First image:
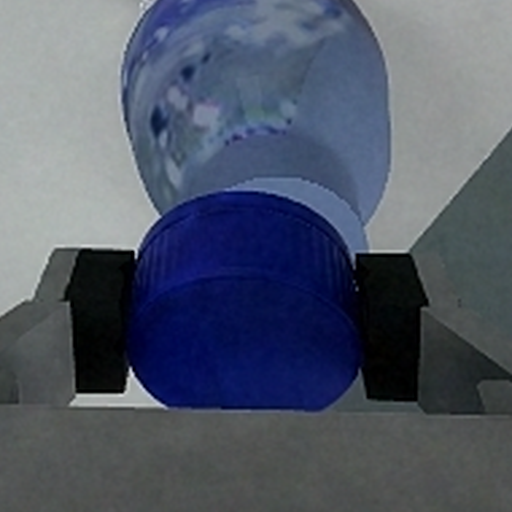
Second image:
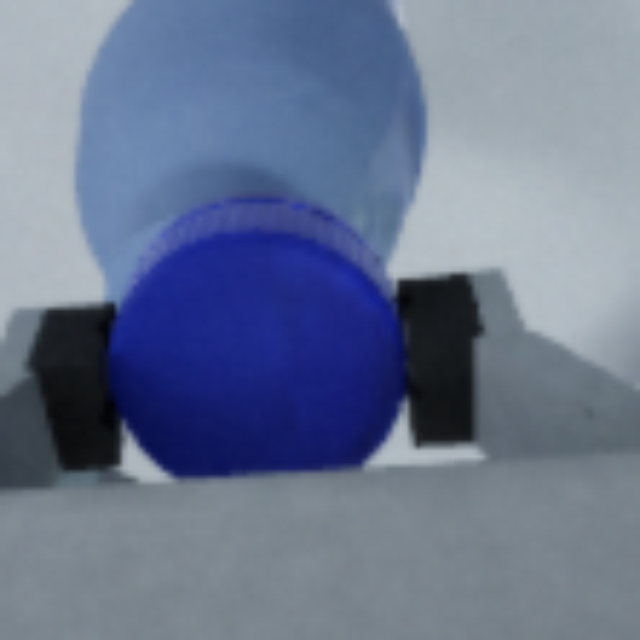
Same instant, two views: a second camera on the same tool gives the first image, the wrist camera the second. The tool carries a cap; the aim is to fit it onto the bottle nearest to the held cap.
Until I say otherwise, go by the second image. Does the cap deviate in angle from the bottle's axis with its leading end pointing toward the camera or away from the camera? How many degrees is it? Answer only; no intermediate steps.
away, 11°

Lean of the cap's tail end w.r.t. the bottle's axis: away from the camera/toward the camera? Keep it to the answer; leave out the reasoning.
toward

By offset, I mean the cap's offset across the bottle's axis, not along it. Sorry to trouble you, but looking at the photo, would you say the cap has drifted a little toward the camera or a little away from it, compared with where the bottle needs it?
toward

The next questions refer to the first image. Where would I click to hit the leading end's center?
(243, 272)

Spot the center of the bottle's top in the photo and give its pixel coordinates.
(279, 254)

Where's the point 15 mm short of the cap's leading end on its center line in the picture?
(244, 343)

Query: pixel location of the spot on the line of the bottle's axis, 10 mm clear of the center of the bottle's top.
(284, 290)

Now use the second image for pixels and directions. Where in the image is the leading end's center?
(259, 324)

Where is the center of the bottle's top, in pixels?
(215, 314)

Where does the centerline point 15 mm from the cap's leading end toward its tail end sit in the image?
(255, 366)

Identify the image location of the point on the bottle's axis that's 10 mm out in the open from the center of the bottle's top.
(209, 351)

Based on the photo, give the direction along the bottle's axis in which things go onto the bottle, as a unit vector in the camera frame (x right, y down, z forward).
[0.11, -0.47, 0.88]

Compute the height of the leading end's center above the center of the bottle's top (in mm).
4.3 mm

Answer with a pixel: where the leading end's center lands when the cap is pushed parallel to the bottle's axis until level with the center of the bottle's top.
(261, 309)

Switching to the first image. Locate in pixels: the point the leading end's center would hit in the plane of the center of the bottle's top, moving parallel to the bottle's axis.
(242, 257)

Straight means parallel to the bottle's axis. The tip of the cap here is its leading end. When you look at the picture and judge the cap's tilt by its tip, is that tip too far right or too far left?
The tip is too far right.

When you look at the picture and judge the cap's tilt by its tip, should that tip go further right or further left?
The tip should go further left.
